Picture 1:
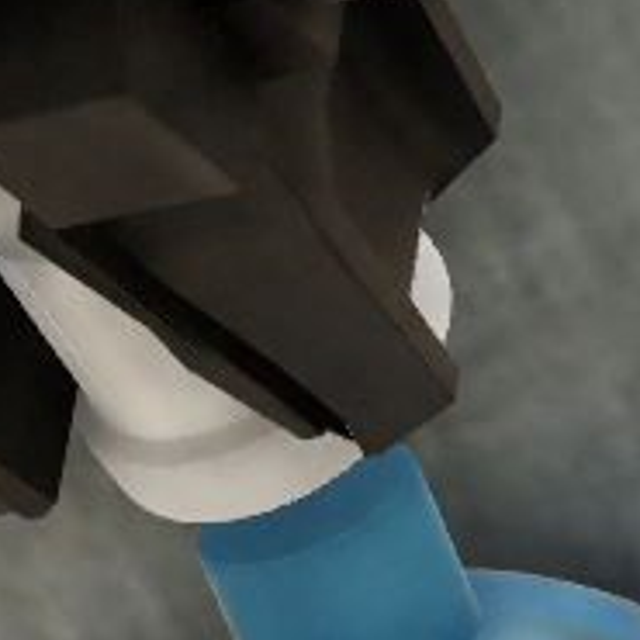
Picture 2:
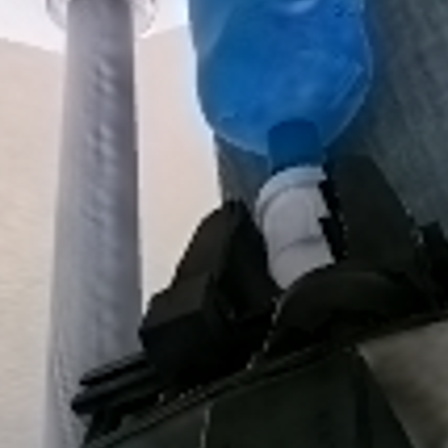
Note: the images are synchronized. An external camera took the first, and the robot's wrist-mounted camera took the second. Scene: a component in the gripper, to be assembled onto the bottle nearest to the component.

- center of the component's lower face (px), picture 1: (283, 373)
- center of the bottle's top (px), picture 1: (303, 498)
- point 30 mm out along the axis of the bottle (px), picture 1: (131, 101)
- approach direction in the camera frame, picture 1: [0.35, 0.85, 0.40]
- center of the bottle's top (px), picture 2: (299, 173)
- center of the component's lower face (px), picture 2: (305, 203)
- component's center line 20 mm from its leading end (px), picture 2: (311, 258)
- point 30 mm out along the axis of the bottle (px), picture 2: (319, 275)
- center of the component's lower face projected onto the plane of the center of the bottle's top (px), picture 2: (301, 178)
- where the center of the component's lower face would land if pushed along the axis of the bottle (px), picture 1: (327, 476)
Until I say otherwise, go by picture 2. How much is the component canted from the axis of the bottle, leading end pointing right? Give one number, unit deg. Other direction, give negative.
3.5
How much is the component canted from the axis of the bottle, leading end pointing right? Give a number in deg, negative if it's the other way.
3.5
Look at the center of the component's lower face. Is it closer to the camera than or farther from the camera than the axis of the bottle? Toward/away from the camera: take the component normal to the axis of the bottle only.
farther
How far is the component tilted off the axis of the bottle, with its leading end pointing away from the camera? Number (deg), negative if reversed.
18.4
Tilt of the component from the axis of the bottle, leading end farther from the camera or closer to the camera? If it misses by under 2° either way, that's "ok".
farther
